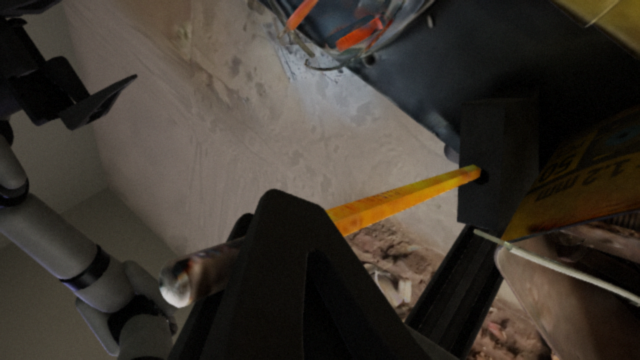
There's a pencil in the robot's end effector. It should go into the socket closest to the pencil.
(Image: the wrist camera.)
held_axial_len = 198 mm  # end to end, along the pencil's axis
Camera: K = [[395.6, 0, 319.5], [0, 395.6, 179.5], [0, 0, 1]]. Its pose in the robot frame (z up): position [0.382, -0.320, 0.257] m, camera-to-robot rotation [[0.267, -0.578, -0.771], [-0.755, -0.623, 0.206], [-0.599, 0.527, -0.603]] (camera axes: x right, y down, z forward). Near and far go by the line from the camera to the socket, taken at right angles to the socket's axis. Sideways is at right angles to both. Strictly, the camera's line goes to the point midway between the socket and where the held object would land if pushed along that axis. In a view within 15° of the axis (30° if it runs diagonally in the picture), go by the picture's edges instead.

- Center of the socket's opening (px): (480, 176)
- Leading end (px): (480, 169)
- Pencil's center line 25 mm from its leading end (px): (468, 173)
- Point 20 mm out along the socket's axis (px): (464, 184)
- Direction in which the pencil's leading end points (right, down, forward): [0.56, -0.11, 0.82]
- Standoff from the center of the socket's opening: 1 mm
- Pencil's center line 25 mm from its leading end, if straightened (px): (460, 179)
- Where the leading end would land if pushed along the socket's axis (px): (481, 168)
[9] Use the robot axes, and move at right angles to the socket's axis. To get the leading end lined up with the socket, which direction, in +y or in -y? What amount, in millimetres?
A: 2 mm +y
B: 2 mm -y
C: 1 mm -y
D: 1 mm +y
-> B
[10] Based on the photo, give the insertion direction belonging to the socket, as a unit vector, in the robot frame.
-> [-0.22, -0.25, -0.94]
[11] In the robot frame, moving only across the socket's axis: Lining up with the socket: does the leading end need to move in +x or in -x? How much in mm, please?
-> 4 mm -x
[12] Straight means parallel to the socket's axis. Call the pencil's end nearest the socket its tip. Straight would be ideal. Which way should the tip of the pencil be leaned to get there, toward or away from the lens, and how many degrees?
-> Toward the lens, 12°
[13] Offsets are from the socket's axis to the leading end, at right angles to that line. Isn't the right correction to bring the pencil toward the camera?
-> No
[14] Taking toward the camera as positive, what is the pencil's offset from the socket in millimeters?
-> 3 mm
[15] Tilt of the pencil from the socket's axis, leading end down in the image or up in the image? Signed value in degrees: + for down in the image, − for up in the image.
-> 1
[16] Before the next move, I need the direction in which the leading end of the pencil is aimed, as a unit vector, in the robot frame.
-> [-0.42, -0.19, -0.89]
